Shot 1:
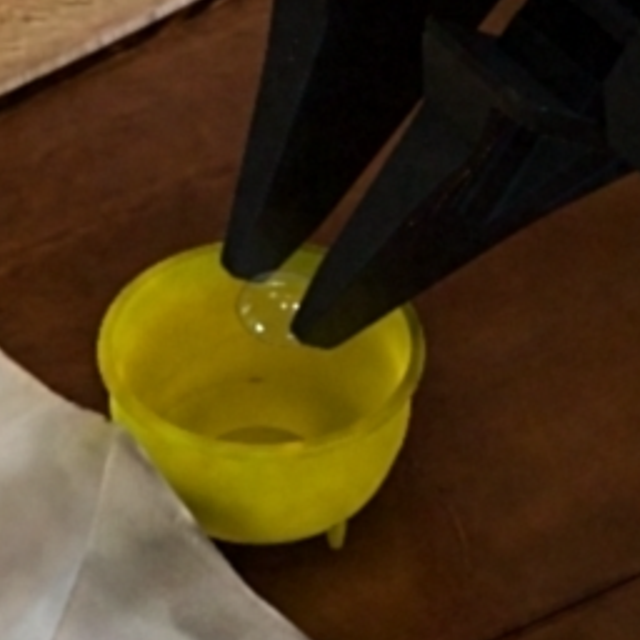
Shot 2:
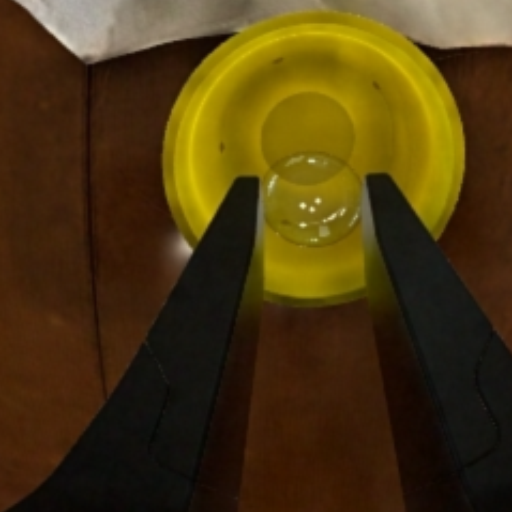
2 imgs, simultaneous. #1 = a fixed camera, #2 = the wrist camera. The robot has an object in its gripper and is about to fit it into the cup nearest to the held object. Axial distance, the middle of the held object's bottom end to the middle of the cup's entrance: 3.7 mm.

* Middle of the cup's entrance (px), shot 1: (260, 342)
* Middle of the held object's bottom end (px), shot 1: (283, 322)
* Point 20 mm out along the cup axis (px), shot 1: (259, 261)
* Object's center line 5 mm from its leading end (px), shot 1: (286, 300)
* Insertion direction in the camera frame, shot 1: [0.05, 0.77, 0.63]
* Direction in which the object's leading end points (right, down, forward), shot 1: [-0.08, 0.84, 0.54]
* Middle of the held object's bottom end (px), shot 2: (311, 193)
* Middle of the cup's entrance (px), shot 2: (317, 167)
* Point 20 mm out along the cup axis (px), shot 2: (326, 193)
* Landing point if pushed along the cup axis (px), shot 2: (310, 189)
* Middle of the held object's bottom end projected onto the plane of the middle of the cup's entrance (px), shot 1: (283, 337)

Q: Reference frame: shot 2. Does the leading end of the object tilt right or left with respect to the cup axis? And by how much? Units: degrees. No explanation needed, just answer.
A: Left, 1°

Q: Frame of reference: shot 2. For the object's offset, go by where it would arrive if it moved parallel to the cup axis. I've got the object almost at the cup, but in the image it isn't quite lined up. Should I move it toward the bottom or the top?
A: top

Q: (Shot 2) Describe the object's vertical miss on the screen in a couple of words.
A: Too far down

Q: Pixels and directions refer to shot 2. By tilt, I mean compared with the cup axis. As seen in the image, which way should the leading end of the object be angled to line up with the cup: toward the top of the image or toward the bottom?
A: bottom

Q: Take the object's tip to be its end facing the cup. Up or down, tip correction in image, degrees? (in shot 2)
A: Down 10°

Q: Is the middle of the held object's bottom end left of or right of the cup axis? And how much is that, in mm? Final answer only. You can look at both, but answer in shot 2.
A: Left, 1.3 mm

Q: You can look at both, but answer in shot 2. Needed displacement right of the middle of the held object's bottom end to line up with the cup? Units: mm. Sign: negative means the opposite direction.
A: +1.3

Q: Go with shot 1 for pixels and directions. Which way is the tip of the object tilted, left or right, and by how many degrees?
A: Left, 7 degrees
